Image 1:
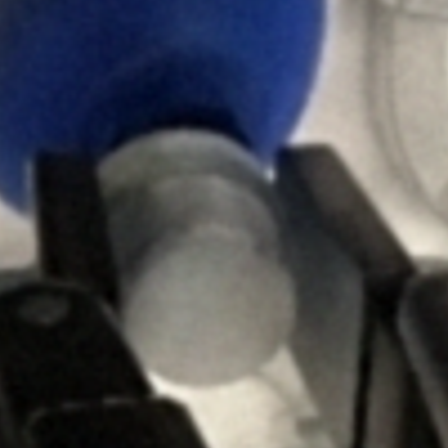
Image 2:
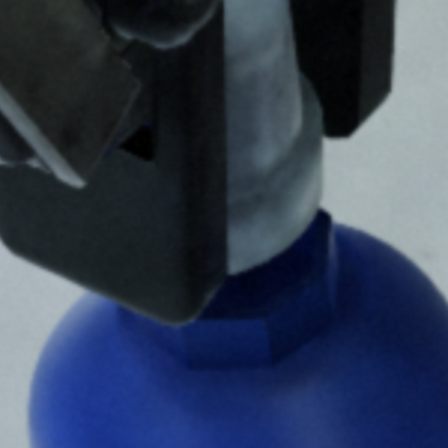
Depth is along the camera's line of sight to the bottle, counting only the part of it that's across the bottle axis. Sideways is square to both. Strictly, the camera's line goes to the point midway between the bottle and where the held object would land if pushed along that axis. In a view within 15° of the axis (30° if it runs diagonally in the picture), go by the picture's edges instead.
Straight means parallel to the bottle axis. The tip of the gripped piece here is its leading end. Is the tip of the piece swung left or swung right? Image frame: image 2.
It's swung left.

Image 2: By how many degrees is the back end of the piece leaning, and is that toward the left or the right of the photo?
6°, toward the right.

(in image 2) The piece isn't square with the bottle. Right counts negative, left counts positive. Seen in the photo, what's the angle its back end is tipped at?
-6°

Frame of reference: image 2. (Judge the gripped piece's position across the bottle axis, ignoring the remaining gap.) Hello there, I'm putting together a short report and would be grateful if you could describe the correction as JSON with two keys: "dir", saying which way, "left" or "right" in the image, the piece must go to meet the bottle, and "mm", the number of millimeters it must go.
{"dir": "right", "mm": 2.7}

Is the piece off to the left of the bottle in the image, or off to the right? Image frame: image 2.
It's off to the left.

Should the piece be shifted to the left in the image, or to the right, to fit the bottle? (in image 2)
It should be shifted to the right.

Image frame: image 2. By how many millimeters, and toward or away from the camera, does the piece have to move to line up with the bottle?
3.6 mm toward the camera.
